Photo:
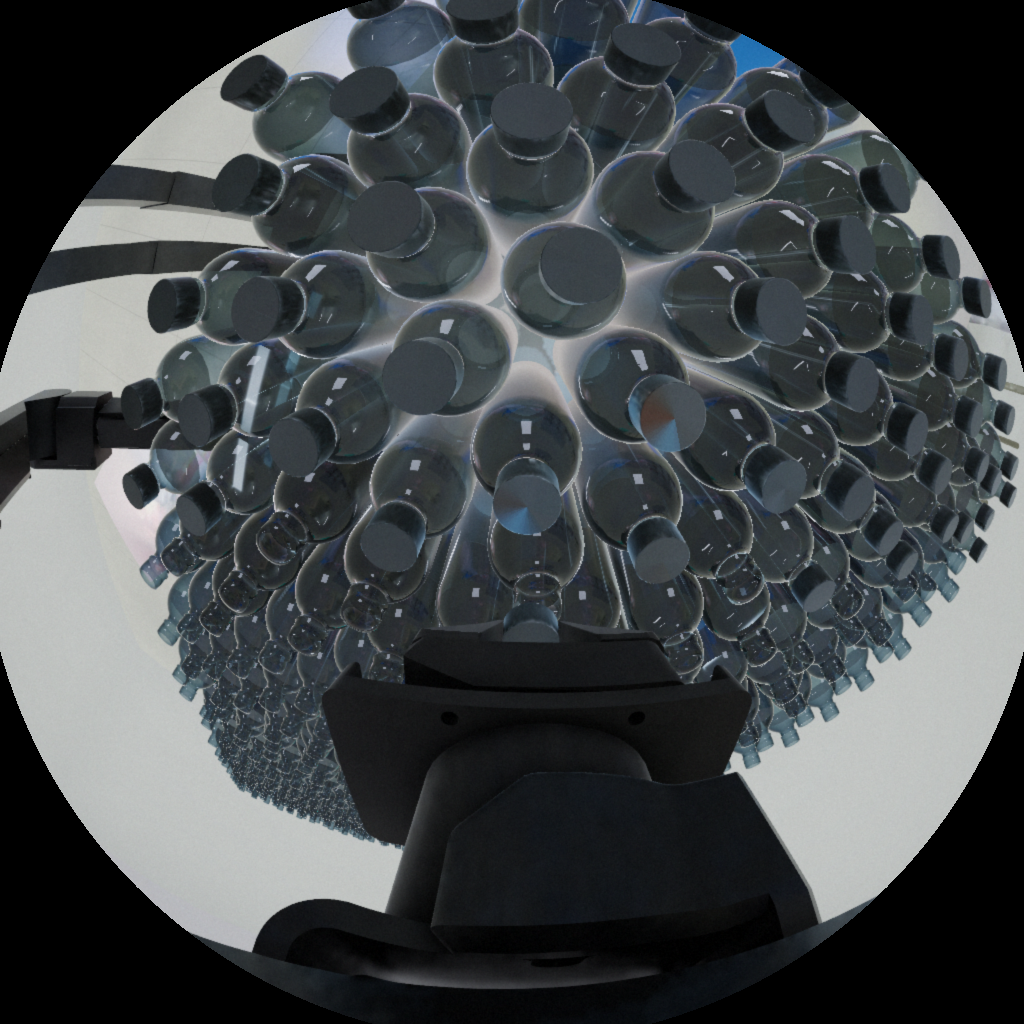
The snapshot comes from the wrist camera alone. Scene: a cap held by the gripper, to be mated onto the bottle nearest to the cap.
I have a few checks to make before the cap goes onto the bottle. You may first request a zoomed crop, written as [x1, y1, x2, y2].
[480, 560, 580, 660]
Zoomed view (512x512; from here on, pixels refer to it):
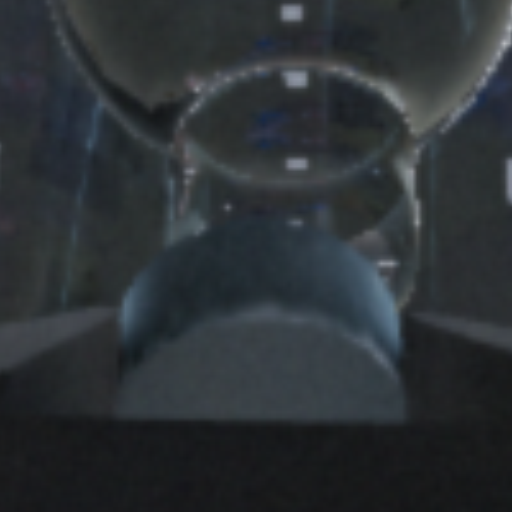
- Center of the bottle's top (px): (296, 274)
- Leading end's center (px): (258, 337)
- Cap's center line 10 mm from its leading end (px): (259, 395)
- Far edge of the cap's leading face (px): (260, 445)
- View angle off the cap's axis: 35°
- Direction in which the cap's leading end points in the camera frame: [0.03, -0.29, 0.96]
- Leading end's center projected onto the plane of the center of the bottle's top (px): (257, 301)
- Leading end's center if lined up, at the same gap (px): (297, 309)
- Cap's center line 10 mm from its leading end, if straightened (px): (258, 413)

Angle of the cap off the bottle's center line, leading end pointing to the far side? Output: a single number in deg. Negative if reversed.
14

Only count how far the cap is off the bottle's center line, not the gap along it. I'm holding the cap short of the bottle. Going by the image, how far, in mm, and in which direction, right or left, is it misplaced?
4 mm, left

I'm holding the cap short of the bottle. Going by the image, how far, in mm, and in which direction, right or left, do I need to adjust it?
4 mm, right

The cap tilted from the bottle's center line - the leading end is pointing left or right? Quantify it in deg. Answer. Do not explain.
1° left

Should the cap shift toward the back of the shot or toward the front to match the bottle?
Toward the front

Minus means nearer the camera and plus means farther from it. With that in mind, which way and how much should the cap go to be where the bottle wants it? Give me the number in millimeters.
-4 mm
